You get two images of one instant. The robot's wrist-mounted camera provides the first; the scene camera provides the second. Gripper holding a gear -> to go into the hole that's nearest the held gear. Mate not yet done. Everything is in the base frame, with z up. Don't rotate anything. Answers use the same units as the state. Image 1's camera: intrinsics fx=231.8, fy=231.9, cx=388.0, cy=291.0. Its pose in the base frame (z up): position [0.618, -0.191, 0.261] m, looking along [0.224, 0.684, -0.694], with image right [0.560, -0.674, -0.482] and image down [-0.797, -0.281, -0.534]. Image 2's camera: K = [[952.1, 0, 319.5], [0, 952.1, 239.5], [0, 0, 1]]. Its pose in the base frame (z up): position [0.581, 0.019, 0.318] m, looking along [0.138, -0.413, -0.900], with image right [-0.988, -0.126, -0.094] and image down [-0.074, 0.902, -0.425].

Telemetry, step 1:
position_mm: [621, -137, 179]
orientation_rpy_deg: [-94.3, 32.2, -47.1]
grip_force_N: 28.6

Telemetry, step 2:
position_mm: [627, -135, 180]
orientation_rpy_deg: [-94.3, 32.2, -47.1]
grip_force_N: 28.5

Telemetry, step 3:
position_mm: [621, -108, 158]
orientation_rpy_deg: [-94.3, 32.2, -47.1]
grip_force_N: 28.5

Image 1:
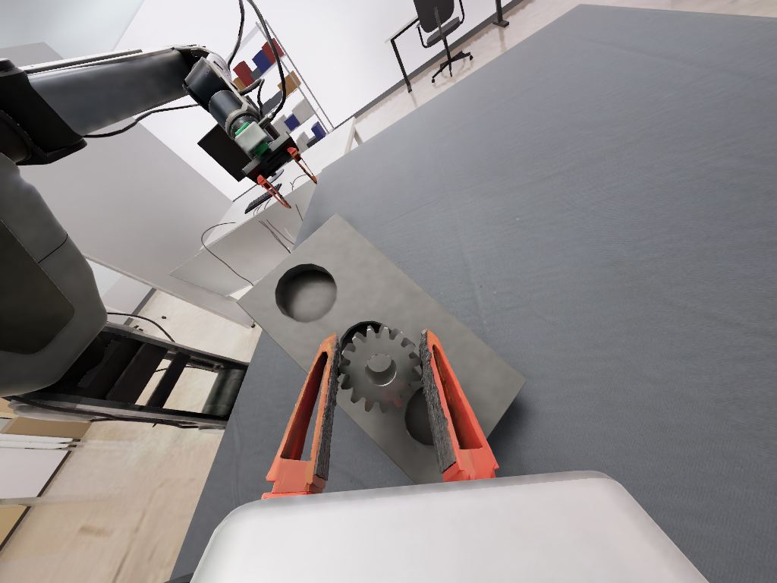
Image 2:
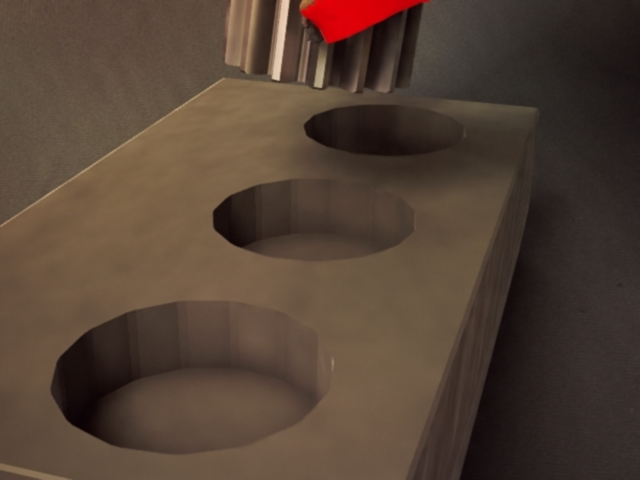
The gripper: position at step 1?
[621, -137, 179]
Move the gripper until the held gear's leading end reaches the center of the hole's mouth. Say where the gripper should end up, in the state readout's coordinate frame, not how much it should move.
[620, -82, 138]
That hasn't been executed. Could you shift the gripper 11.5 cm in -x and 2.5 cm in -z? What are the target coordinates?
[506, -108, 133]
